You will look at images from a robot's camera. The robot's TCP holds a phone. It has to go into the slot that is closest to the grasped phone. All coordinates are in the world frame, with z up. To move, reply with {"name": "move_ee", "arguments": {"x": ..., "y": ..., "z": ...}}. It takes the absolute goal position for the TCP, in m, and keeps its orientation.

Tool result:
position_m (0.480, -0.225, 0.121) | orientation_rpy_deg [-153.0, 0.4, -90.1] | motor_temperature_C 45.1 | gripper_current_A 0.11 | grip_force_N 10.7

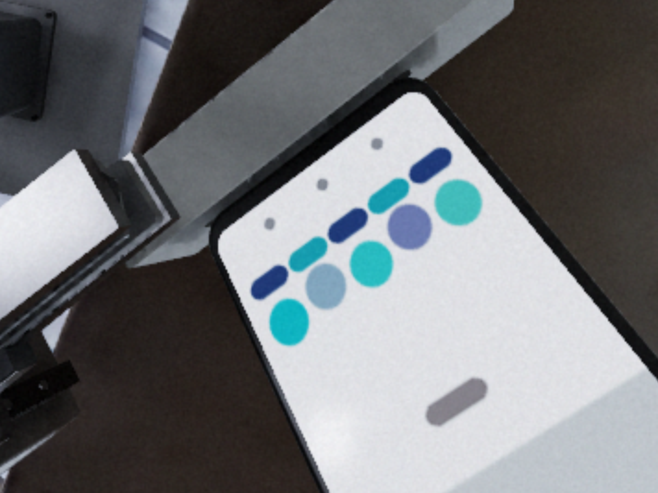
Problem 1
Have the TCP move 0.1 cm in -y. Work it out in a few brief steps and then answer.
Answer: Now at (0.480, -0.225, 0.121)
Move by (0.000, -0.001, 0.000)
x: 0.480 + 0.000 = 0.480
y: -0.225 - 0.001 = -0.226
z: 0.121 + 0.000 = 0.121
Final answer: {"name": "move_ee", "arguments": {"x": 0.480, "y": -0.226, "z": 0.121}}
